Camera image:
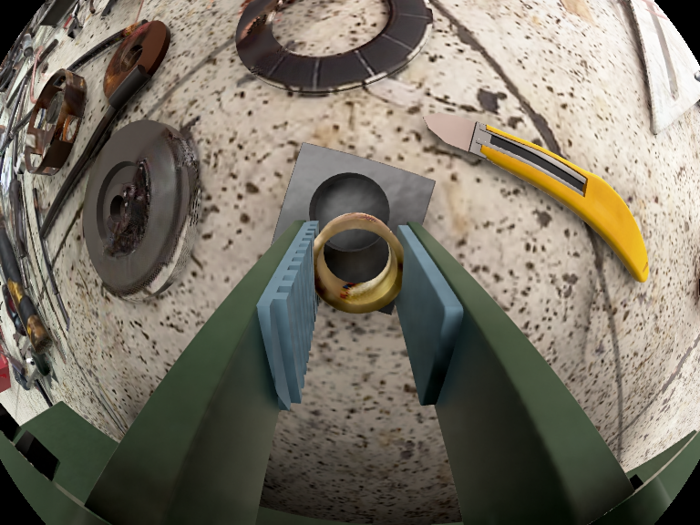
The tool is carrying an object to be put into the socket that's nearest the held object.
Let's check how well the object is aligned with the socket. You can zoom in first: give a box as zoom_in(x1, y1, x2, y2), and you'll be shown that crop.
zoom_in(220, 90, 490, 360)
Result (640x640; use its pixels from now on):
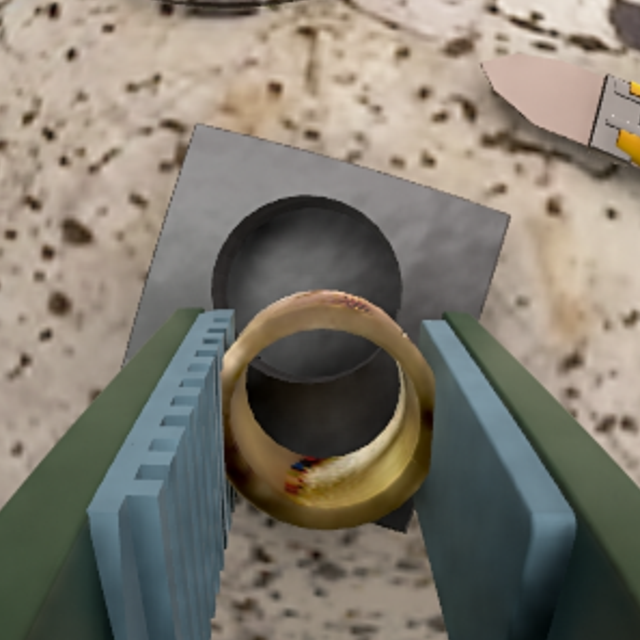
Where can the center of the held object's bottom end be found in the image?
(322, 386)
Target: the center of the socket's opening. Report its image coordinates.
(305, 289)
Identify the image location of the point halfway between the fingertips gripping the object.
(322, 401)
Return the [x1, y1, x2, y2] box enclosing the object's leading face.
[226, 290, 418, 475]
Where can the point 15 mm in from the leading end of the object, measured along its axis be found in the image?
(325, 416)
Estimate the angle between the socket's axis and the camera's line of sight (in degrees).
6.3 deg
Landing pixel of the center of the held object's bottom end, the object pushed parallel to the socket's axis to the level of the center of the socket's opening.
(326, 382)
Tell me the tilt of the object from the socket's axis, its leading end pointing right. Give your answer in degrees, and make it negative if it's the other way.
-4.8
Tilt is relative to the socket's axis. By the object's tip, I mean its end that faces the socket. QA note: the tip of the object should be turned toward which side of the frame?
Right
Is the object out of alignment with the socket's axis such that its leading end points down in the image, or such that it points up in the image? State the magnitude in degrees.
Up, 7.7 deg
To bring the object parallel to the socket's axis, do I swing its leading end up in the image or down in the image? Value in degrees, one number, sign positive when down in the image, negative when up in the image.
7.7
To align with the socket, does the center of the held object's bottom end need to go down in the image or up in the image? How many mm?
Up, 13 mm
